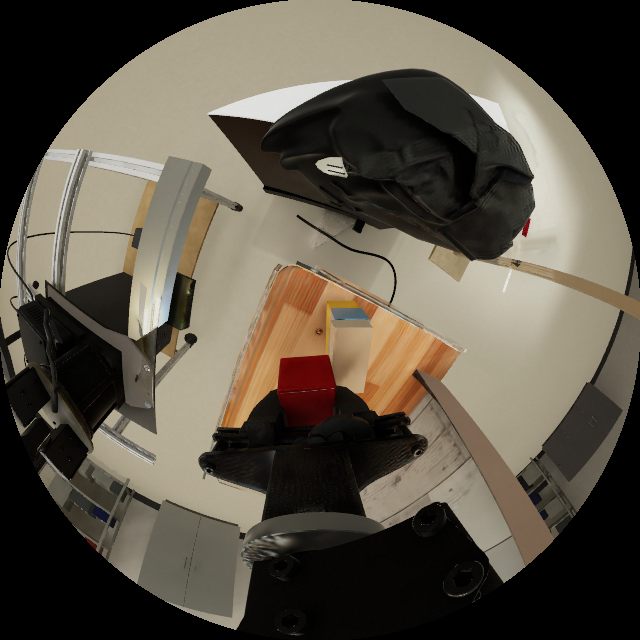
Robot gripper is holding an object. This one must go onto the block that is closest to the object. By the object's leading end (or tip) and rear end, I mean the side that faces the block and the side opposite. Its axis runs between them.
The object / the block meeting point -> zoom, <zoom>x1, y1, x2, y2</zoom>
<zoom>190, 270, 390, 470</zoom>
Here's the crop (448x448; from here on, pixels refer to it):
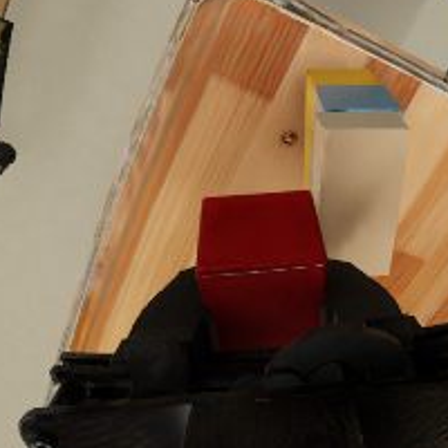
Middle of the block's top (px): [359, 210]
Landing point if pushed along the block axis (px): [263, 232]
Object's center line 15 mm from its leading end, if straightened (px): [267, 303]
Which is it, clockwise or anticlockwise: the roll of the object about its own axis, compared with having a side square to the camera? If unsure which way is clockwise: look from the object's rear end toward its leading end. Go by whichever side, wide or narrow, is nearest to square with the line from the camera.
Anticlockwise
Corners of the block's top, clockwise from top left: [321, 128], [411, 128], [389, 276], [312, 280]
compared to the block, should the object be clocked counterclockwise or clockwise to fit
clockwise
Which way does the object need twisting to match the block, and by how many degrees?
Clockwise, 5°
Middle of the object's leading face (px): [265, 270]
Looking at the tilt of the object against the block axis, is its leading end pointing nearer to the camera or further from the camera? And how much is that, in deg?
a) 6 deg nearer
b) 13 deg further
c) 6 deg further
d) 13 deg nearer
a
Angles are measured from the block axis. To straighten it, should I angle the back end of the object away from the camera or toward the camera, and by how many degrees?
Toward the camera, 6 degrees
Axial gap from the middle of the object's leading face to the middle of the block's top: 21.1 mm
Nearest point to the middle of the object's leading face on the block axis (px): [372, 246]
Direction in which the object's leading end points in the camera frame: [-0.08, -0.45, 0.89]
